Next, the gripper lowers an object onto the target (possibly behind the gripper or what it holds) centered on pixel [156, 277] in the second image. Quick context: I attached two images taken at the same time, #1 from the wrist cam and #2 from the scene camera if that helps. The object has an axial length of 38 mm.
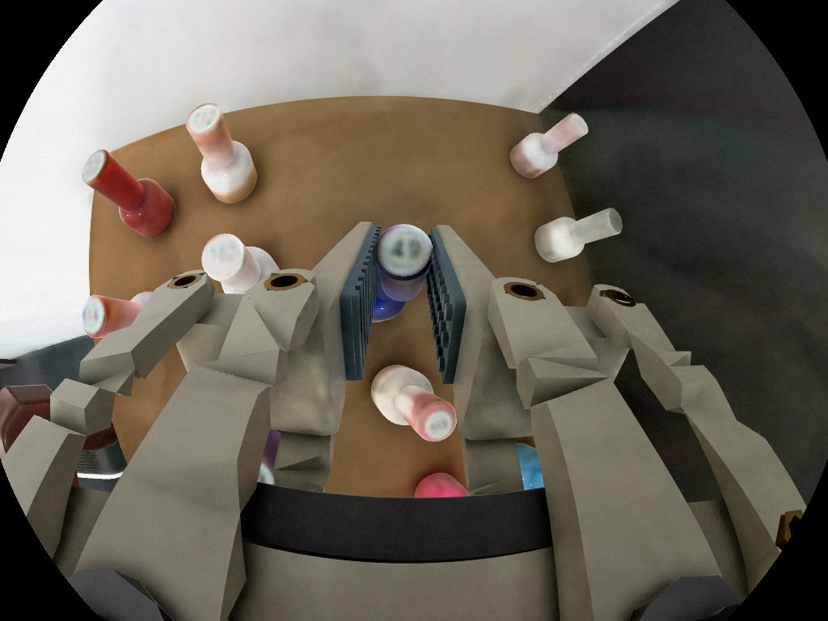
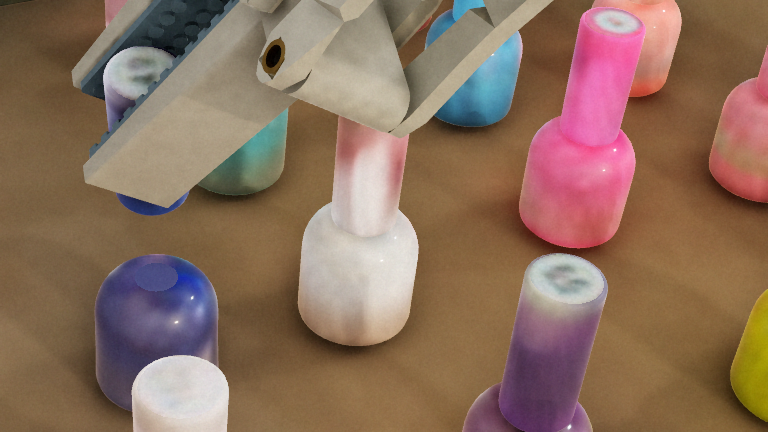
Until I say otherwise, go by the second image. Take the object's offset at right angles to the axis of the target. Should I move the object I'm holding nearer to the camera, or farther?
I should move it nearer.
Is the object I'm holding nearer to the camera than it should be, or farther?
It's farther than it should be.
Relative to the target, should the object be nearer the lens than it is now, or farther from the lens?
Nearer
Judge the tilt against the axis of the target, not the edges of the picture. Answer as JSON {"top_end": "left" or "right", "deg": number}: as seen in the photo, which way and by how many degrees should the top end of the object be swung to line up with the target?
{"top_end": "right", "deg": 2}
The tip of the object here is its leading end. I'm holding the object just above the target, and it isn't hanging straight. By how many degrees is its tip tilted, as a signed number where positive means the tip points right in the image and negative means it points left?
2°
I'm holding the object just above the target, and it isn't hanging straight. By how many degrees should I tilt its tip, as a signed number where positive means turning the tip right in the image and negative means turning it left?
-2°
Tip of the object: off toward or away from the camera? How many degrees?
Away, 15°
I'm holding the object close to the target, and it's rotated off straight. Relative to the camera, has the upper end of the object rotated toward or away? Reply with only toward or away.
toward
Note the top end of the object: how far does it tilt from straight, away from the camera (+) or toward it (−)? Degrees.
-15°
